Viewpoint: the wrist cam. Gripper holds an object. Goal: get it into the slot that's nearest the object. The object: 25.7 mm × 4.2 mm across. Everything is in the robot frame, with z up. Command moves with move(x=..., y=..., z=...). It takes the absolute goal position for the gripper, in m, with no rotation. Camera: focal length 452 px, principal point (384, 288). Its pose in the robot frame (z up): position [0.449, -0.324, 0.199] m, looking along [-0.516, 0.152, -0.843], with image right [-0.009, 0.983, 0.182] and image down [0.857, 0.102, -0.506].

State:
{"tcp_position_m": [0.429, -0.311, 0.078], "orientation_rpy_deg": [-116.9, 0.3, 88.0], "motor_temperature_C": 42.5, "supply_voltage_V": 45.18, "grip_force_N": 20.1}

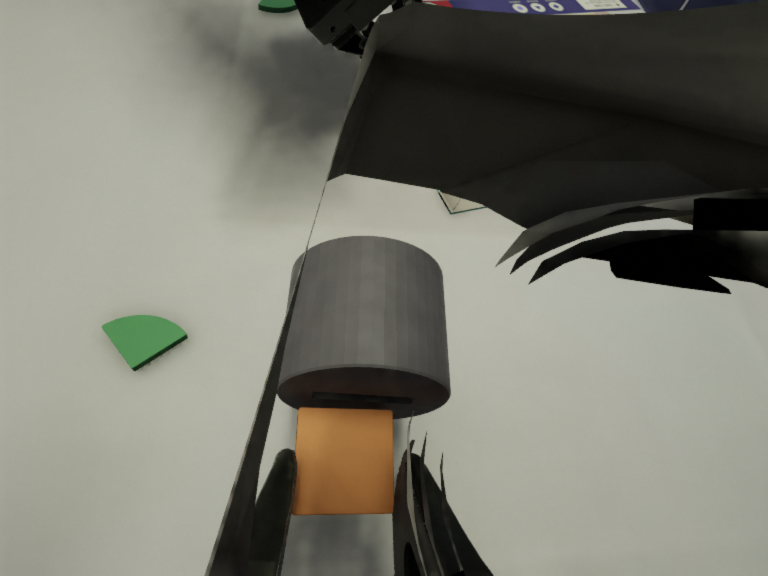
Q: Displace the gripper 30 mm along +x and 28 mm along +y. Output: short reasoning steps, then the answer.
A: Now at [0.429, -0.311, 0.078]
Move by [0.030, 0.028, 0.000]
x: 0.429 + 0.030 = 0.459
y: -0.311 + 0.028 = -0.283
z: 0.078 + 0.000 = 0.078
=> move(x=0.459, y=-0.283, z=0.078)
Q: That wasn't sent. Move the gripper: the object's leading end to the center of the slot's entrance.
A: move(x=0.427, y=-0.307, z=0.084)
